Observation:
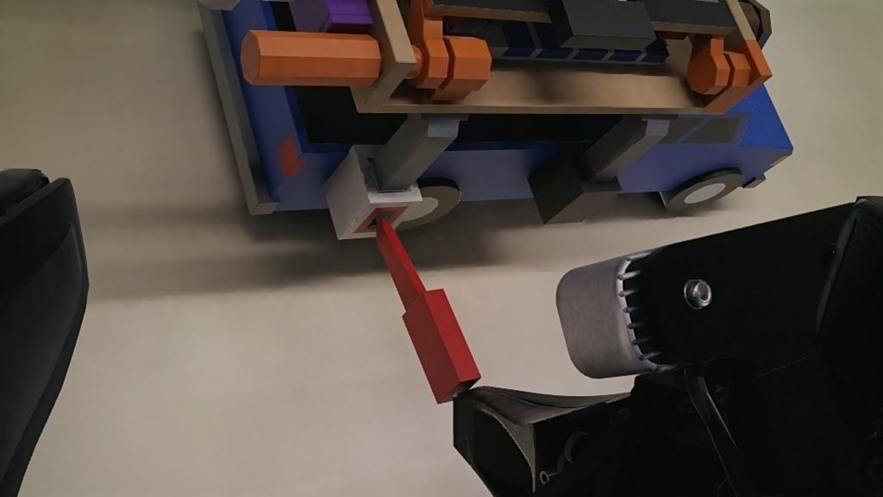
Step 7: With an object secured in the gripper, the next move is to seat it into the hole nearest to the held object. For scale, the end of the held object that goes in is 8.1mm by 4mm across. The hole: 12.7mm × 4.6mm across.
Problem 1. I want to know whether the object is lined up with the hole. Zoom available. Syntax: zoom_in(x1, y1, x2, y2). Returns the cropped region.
zoom_in(310, 190, 430, 310)
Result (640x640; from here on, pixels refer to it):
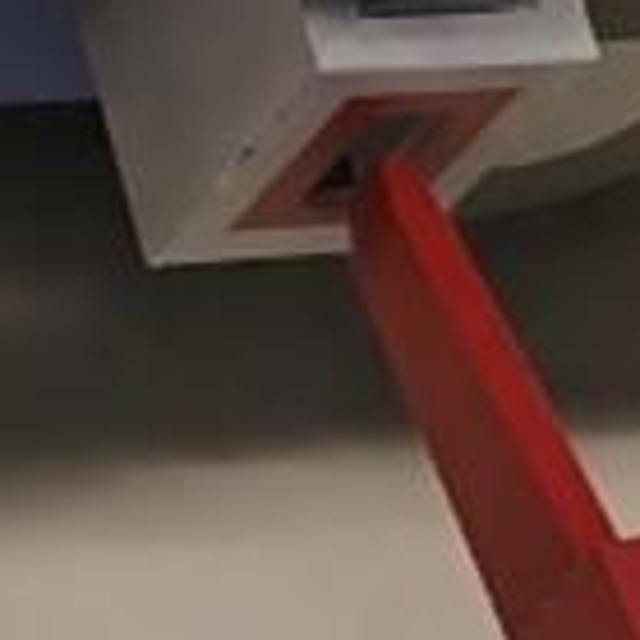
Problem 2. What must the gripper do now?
Swing the object's tail end 6° left and 4° to the far side, pivoting on its leading end. Then slide it straight in.
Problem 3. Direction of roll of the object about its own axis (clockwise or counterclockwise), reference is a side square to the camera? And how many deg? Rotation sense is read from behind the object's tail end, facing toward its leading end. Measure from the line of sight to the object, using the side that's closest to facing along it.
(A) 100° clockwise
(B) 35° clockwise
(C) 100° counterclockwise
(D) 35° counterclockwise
B
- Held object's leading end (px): [373, 177]
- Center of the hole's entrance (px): [373, 159]
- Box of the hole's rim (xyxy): [301, 114, 447, 204]
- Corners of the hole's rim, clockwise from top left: [383, 116], [447, 114], [364, 201], [301, 204]
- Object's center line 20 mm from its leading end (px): [474, 420]
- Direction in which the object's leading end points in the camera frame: [-0.37, -0.84, 0.40]
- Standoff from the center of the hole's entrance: 1 mm
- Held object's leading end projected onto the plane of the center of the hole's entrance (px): [368, 160]
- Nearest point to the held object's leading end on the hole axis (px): [378, 176]
